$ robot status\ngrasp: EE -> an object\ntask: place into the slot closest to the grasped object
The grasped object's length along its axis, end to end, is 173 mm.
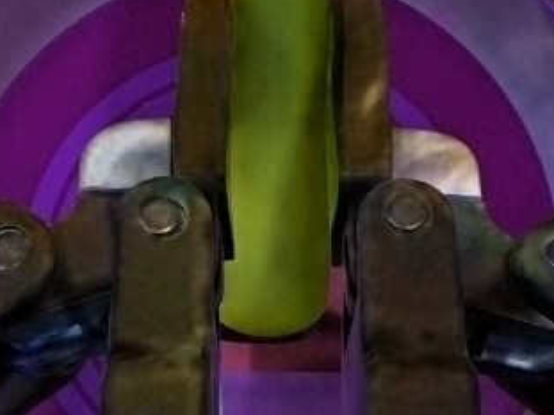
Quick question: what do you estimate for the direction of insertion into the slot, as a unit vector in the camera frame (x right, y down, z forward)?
[-0.02, 0.76, 0.65]

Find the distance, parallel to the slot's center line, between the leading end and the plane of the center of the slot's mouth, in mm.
0.2 mm

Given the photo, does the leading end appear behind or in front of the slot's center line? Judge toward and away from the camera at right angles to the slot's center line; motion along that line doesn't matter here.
in front

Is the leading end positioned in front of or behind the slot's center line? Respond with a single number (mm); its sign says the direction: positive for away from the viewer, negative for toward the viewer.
-2.8

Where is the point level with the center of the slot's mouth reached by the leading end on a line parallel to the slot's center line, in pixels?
(265, 332)

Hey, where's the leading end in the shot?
(265, 332)

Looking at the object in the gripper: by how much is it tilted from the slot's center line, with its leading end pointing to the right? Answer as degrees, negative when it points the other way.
-1

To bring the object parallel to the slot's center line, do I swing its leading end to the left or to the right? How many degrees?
1° right

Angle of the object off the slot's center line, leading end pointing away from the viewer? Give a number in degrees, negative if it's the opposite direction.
-1

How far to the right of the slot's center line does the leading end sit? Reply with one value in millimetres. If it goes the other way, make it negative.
+1.9

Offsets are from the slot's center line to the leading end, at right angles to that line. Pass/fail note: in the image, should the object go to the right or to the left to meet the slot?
To the left

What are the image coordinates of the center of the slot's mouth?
(256, 322)

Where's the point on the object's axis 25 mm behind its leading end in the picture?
(270, 234)

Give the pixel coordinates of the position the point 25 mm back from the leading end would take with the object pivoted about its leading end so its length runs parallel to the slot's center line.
(268, 235)
